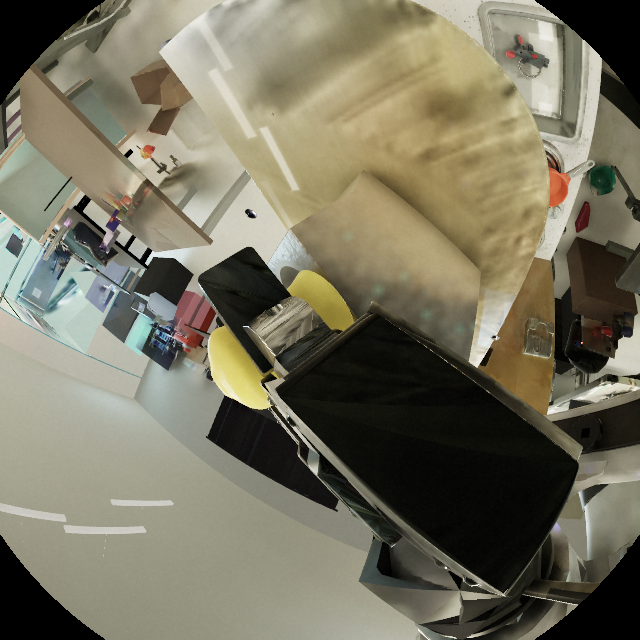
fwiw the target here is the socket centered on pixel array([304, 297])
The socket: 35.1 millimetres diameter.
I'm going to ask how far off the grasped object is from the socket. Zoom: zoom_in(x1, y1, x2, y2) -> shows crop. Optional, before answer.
zoom_in(180, 140, 500, 460)
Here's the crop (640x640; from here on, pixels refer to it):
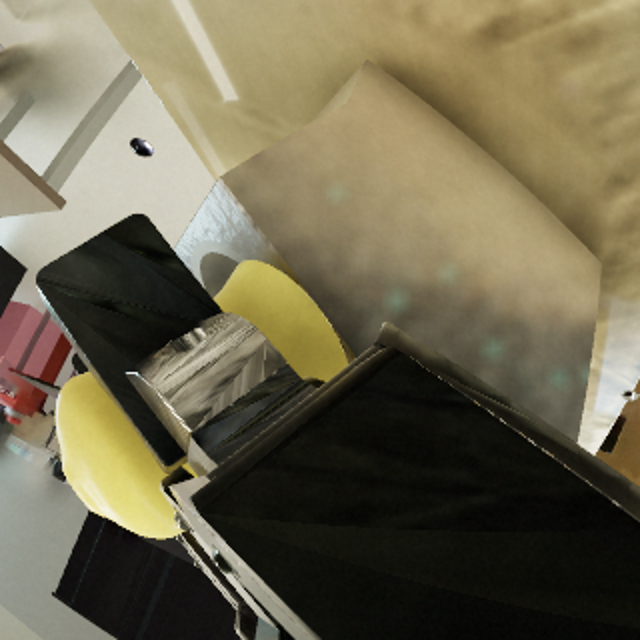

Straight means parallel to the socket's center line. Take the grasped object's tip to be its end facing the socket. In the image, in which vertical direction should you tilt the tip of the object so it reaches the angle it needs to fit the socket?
Up

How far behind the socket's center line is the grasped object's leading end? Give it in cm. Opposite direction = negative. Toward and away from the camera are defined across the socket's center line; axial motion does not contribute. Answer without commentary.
-2.15
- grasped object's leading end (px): (290, 335)
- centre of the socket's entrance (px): (248, 315)
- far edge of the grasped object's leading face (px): (264, 353)
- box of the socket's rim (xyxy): [200, 252, 303, 373]
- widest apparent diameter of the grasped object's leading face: 175 px
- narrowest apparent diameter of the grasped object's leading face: 73 px
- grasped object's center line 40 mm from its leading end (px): (119, 460)
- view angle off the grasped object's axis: 66 deg
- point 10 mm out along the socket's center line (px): (217, 341)
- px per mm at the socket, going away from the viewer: 1.5
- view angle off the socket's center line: 69 deg
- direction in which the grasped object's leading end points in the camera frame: [0.75, -0.55, 0.37]
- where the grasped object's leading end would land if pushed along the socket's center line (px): (305, 322)
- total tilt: 4 deg
